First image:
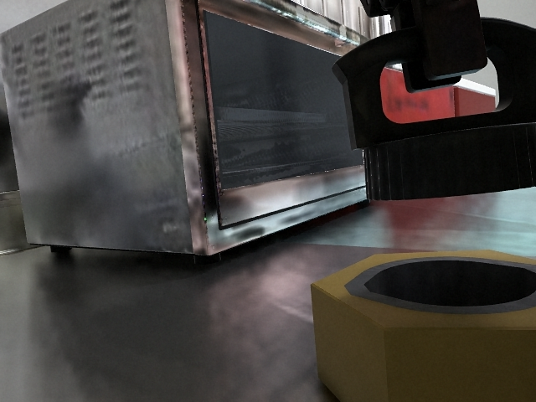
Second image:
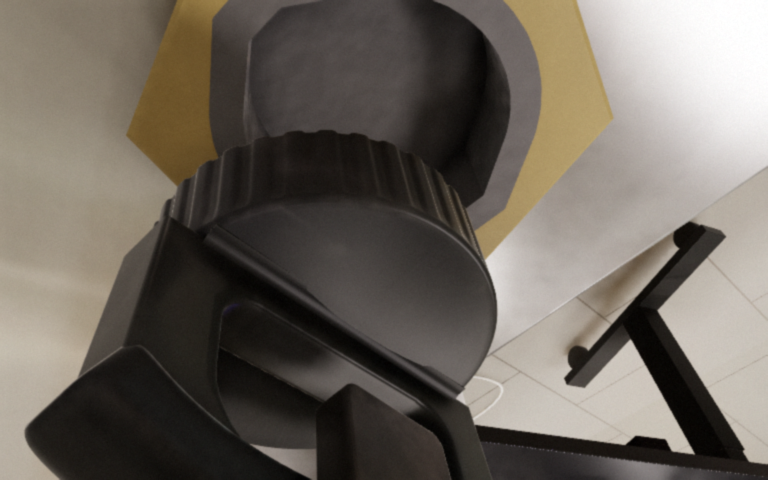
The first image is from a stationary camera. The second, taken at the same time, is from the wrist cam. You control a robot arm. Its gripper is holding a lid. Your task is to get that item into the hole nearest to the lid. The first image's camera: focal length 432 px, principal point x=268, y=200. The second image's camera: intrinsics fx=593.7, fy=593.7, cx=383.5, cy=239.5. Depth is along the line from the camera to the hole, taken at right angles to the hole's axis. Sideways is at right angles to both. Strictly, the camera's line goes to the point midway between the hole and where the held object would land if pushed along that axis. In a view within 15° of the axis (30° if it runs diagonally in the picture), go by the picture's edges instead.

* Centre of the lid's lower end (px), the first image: x=451, y=190
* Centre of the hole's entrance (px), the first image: x=449, y=279
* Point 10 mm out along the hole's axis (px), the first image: x=448, y=258
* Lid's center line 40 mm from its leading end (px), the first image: x=441, y=93
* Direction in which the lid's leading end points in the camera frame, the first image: [0.12, 0.99, 0.04]
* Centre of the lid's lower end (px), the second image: x=317, y=270
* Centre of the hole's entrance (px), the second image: x=380, y=127
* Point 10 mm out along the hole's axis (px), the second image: x=384, y=147
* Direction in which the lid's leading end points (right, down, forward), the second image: [-0.13, -0.60, 0.79]
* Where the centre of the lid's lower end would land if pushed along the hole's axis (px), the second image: x=313, y=160
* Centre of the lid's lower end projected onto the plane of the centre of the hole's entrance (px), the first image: x=456, y=293
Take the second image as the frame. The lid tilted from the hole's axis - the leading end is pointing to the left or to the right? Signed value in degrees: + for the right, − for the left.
-1
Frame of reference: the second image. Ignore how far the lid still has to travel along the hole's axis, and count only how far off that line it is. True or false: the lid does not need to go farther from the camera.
True
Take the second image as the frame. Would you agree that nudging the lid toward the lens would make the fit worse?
No
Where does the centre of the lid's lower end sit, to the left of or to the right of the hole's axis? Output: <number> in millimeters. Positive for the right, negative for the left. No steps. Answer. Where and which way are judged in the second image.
-18.9
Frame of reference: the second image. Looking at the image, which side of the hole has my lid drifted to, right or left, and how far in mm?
Left, 18.9 mm
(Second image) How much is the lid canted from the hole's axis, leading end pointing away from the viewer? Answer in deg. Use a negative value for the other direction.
3
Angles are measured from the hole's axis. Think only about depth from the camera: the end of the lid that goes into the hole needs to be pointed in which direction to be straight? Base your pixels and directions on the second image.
Toward the camera
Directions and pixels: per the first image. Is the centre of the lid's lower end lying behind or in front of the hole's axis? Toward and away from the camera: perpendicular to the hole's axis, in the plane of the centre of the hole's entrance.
In front
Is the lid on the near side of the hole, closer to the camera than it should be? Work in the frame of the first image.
Yes
